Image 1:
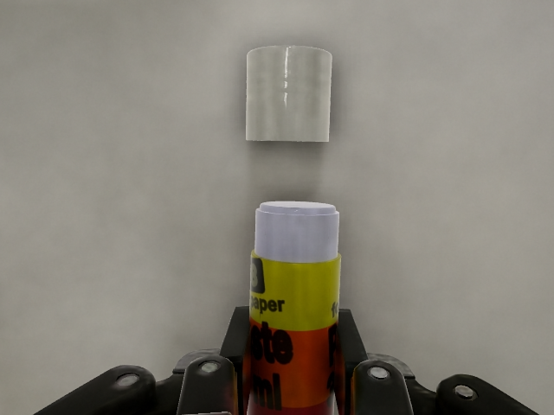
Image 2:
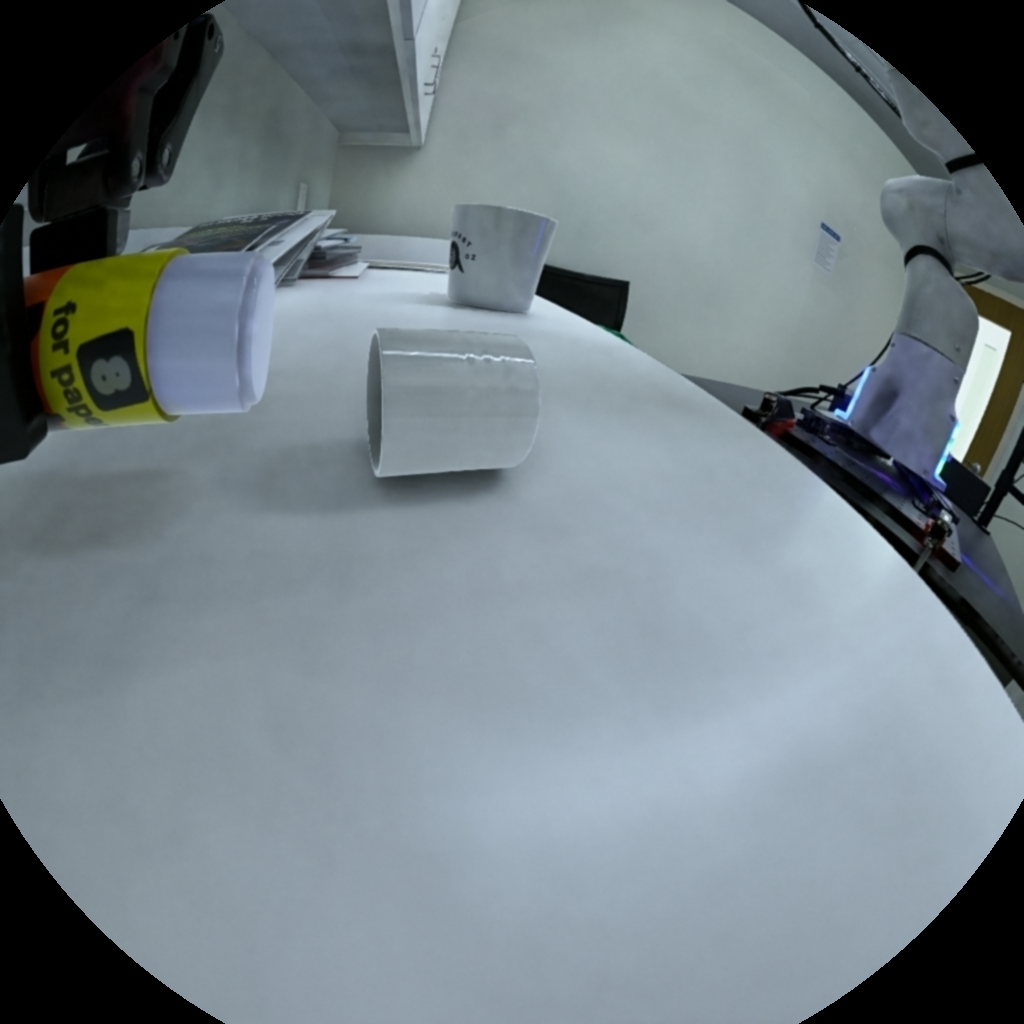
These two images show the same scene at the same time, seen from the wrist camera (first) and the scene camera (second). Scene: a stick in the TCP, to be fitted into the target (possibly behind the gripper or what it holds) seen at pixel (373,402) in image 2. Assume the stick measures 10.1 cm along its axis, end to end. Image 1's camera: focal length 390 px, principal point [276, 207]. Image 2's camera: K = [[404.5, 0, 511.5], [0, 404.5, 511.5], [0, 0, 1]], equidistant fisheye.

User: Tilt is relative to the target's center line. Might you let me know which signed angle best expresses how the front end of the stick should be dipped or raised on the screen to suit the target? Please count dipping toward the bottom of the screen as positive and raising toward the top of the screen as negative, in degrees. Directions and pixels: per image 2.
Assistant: -4°
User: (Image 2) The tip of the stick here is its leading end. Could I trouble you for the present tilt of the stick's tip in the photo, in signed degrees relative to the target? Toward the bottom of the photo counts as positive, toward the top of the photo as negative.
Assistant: +4°
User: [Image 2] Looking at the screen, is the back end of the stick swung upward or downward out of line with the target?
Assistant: upward
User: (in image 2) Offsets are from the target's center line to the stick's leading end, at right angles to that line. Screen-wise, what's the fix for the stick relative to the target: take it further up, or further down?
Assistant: Take it further down on the screen.
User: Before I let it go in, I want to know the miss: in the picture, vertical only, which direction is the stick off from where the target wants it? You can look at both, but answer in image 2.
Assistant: Up
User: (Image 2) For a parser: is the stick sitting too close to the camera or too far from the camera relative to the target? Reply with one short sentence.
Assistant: It is too close to the camera.
